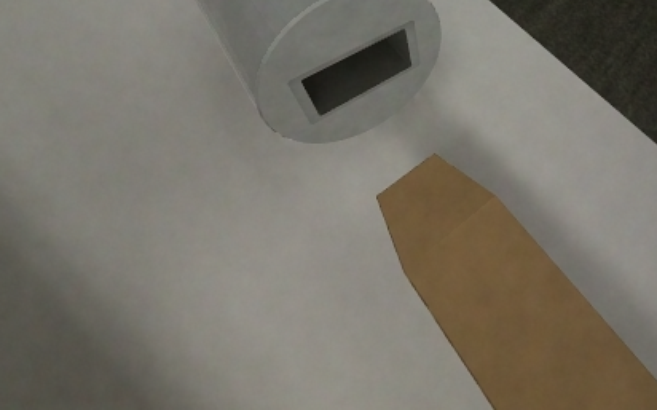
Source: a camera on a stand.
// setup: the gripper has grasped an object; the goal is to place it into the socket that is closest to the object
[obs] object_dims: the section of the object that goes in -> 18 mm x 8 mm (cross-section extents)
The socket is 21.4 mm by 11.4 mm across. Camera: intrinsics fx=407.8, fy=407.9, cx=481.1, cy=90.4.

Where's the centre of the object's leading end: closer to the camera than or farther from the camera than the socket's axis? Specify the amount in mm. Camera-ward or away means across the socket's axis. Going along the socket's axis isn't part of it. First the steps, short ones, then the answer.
Leading end at [406, 176], socket at [362, 72]
Gap along the axis ≈ 21.3 mm
Pushed straight in, it lands at [349, 99]
Its miss has a component of 14.8 px farther from the camera
Scale that way ≈ 3.24 px/mm
Offset = 14.8 / 3.24 = 4.6 mm
Final answer: Farther, 4.6 mm
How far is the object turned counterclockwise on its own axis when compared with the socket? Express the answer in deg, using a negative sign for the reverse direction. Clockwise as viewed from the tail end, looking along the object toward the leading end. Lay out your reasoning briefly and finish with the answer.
Across its leading end, its midline runs from [375, 199] to [436, 154]
Matched to the socket, that would run from [374, 197] to [436, 155]
So it's rolled about 5° counterclockwise
Final answer: +5
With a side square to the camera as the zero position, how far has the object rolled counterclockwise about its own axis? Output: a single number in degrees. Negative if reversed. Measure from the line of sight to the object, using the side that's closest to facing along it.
-4
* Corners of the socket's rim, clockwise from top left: [300, 80], [405, 27], [411, 66], [319, 116]
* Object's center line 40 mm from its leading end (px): [571, 392]
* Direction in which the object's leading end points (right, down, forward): [-0.63, -0.63, 0.45]
